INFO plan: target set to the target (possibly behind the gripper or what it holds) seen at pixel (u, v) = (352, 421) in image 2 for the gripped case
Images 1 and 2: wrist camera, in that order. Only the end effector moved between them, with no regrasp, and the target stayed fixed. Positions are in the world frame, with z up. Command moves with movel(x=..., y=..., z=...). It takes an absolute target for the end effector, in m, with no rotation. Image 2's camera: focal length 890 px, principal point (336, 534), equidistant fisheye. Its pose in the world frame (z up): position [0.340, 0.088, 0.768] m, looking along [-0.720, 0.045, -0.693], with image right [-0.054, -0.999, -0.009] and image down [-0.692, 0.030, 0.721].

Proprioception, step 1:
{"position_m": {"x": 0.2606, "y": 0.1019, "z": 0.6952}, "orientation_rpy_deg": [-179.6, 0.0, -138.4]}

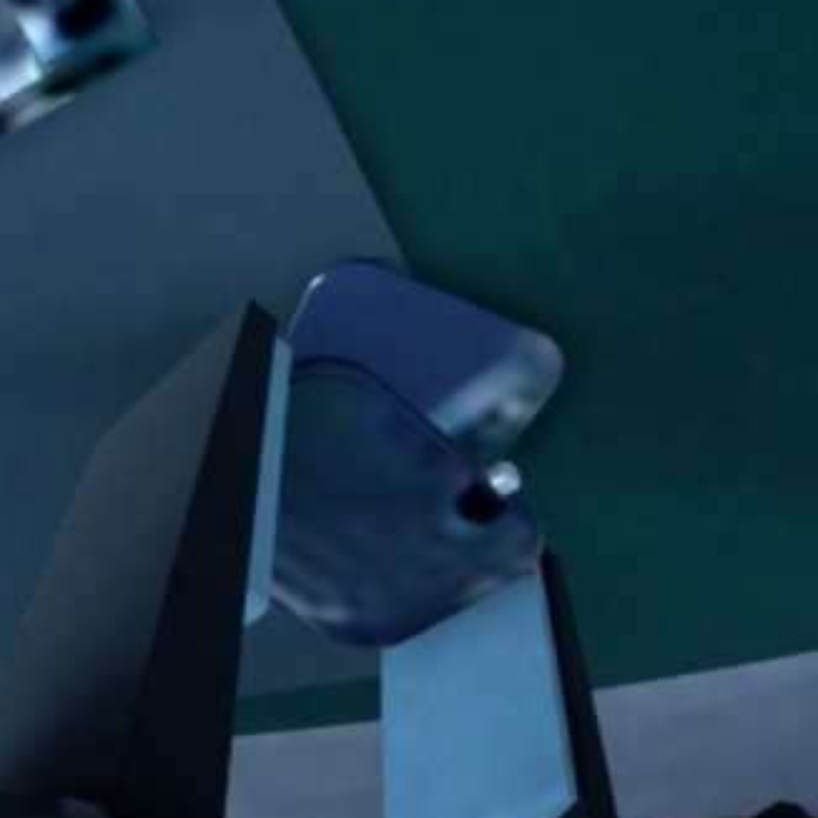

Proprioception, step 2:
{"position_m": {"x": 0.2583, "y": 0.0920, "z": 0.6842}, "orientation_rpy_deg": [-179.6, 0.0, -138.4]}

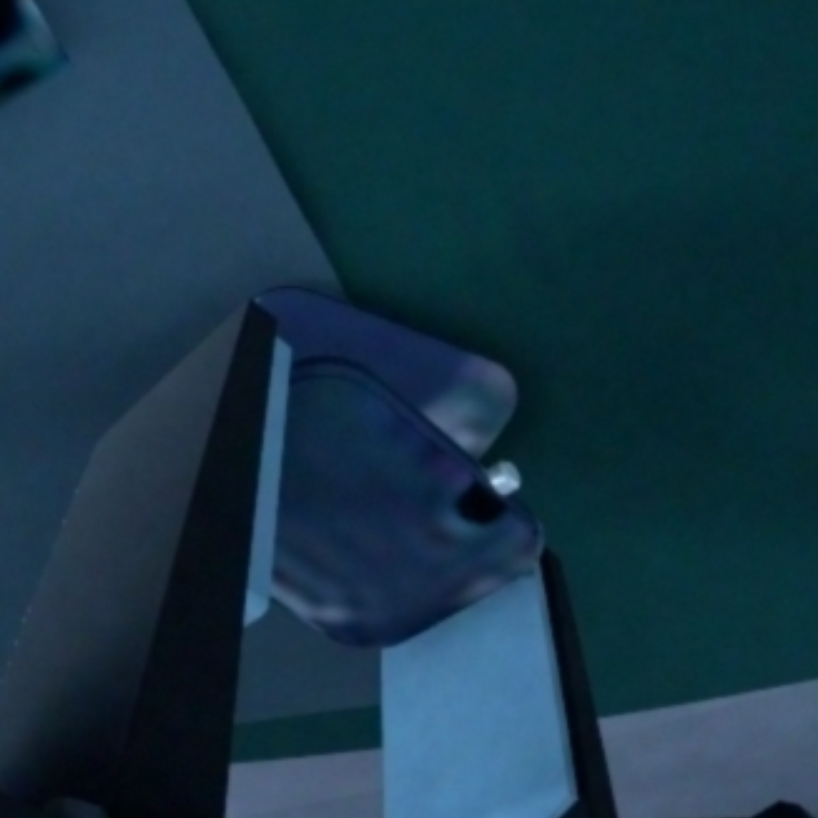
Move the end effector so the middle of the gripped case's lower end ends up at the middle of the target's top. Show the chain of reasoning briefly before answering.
Now at {"x": 0.2583, "y": 0.0920, "z": 0.6842}
Move by {"x": -0.0096, "y": 0.0012, "z": -0.0280}
x: 0.2583 - 0.0096 = 0.2487
y: 0.0920 + 0.0012 = 0.0932
z: 0.6842 - 0.0280 = 0.6562
Answer: movel(x=0.2487, y=0.0932, z=0.6562)
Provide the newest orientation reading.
[-179.6, 0.0, -138.4]
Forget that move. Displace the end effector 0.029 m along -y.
movel(x=0.2583, y=0.0630, z=0.6842)
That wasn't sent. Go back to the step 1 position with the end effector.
movel(x=0.2606, y=0.1019, z=0.6952)
